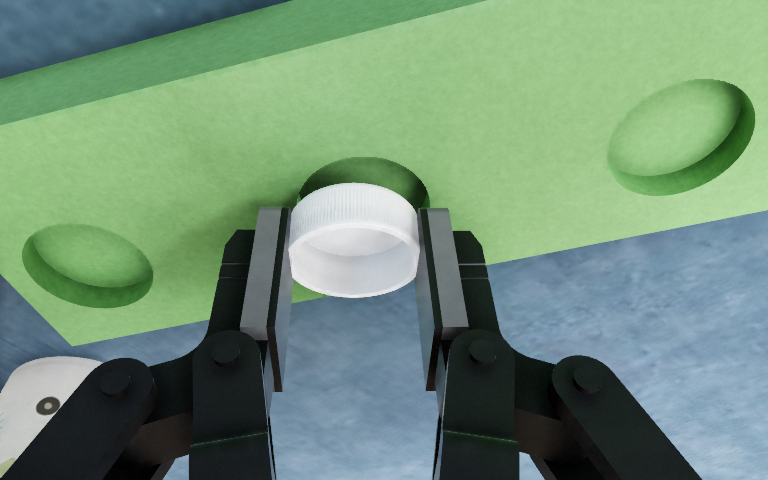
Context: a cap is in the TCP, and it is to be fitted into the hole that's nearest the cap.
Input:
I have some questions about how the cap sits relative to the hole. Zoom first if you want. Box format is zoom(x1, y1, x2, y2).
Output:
zoom(200, 70, 500, 370)
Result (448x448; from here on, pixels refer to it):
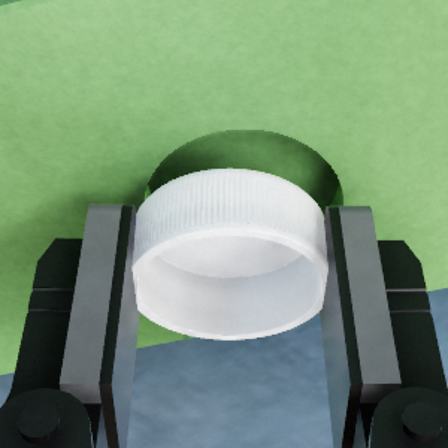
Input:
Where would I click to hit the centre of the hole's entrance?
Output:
[244, 208]
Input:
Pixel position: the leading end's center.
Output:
[230, 222]
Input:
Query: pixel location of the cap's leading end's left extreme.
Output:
[136, 222]
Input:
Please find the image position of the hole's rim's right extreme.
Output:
[343, 207]
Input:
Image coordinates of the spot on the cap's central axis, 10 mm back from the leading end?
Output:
[230, 272]
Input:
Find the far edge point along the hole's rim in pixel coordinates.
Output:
[244, 277]
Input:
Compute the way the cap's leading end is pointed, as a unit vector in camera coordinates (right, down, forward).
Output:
[-0.03, -0.83, 0.56]
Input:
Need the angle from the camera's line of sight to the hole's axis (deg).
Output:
42
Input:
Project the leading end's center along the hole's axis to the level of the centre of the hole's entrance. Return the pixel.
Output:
[230, 209]
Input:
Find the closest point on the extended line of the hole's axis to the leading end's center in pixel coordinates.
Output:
[244, 220]
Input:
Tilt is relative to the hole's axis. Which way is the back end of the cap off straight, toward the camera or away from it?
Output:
Away from the camera, by 11°.
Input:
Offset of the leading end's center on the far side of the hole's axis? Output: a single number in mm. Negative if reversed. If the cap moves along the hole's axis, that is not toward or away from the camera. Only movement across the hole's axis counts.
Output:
0.3
